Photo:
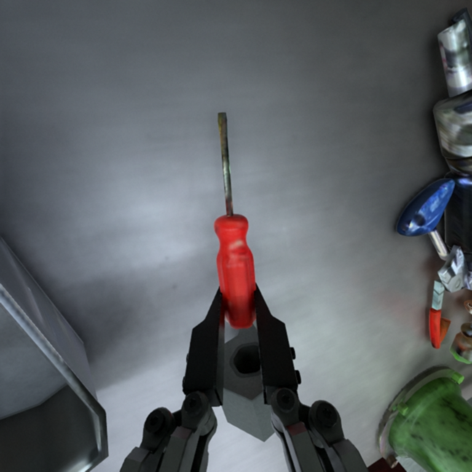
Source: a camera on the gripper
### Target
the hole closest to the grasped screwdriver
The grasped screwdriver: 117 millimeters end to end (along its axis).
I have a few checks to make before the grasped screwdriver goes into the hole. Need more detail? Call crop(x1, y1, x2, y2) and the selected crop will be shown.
crop(70, 160, 310, 400)
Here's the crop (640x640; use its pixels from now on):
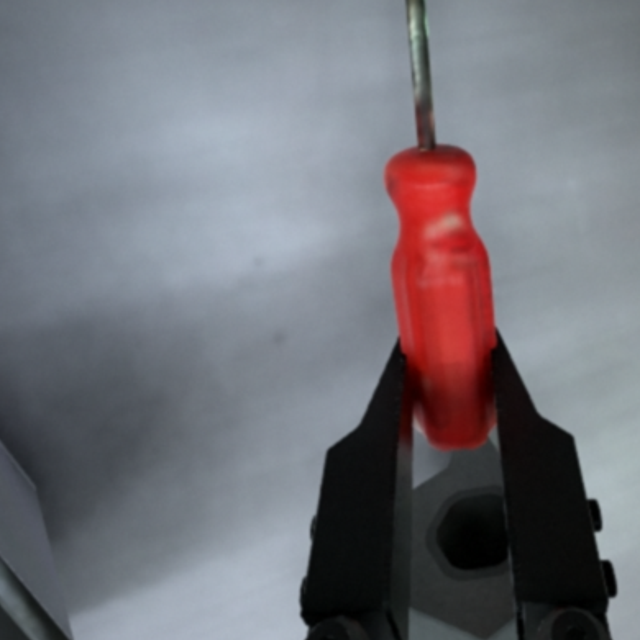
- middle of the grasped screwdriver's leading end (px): (458, 430)
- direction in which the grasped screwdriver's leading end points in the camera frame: [0.10, 0.94, 0.32]
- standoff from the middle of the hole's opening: 30.8 mm
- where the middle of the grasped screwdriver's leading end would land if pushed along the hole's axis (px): (484, 526)
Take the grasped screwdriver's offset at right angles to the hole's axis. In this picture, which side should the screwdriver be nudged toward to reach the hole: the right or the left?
It should be nudged toward the left.
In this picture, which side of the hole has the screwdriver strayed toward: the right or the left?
It has strayed toward the right.
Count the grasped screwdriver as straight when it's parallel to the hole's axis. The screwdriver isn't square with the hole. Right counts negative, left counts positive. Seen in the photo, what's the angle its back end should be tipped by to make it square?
8°
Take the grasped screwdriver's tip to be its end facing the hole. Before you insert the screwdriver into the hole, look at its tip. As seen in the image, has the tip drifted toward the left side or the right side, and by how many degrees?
The left side, 8 degrees
